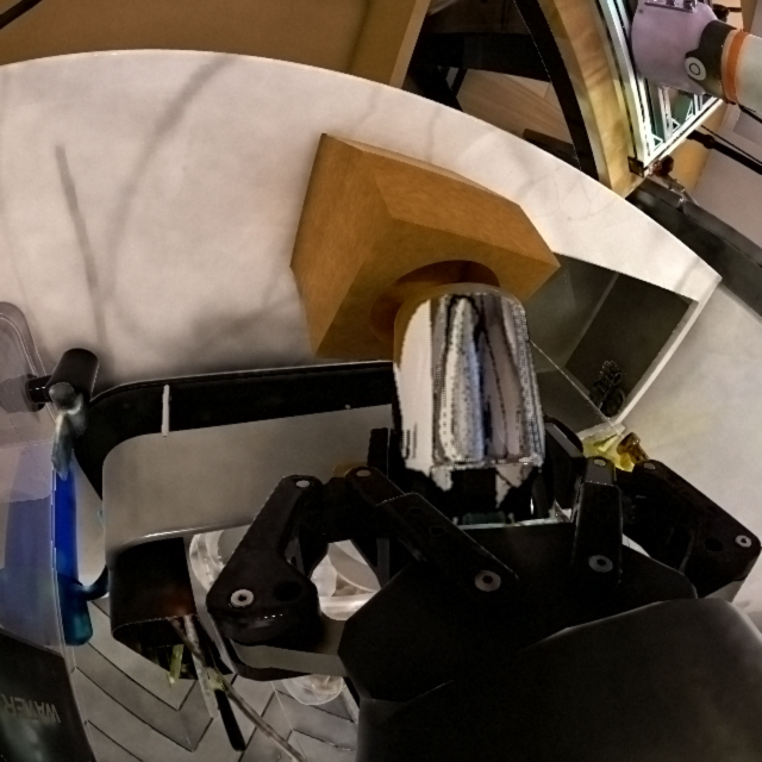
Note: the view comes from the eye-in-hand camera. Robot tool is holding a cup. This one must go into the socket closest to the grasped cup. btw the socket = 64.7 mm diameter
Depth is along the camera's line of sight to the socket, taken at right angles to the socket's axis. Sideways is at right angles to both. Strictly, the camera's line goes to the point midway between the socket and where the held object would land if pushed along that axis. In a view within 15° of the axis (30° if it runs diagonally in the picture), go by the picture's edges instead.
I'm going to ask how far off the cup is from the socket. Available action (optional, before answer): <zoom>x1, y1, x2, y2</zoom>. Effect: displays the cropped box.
<zoom>230, 260, 650, 680</zoom>
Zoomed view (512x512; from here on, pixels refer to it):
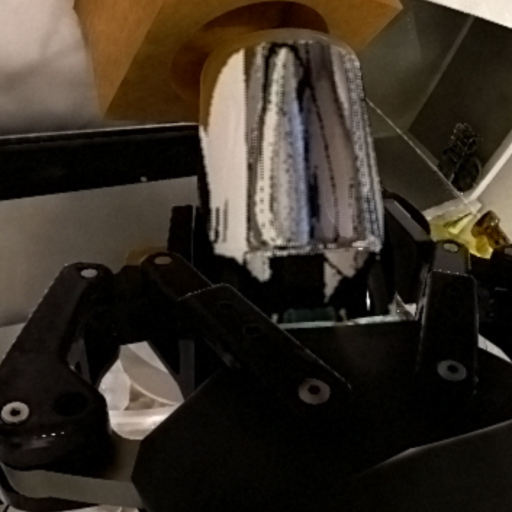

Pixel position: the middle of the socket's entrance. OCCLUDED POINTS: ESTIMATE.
[251, 60]

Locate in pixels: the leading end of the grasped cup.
[279, 61]

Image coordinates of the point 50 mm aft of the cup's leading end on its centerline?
[288, 197]

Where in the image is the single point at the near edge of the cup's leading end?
[264, 26]

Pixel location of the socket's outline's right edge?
[328, 29]

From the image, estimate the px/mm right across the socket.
2.6

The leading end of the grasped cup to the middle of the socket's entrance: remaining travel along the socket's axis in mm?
8.4 mm

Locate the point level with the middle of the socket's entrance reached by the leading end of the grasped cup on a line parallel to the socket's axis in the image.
[271, 43]

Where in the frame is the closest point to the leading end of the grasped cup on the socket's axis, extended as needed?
[258, 77]

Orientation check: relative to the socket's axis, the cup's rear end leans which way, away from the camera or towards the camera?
Away

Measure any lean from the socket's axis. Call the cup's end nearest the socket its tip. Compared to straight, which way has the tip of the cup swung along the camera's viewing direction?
Toward the camera

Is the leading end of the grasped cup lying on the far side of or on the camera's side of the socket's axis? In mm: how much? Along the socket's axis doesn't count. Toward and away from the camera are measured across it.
Camera's side, 5.3 mm

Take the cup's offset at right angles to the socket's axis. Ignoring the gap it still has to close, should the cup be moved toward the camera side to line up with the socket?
No

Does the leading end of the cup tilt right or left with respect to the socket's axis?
Right

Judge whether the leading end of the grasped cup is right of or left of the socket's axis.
Right

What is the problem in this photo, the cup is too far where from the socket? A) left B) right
B
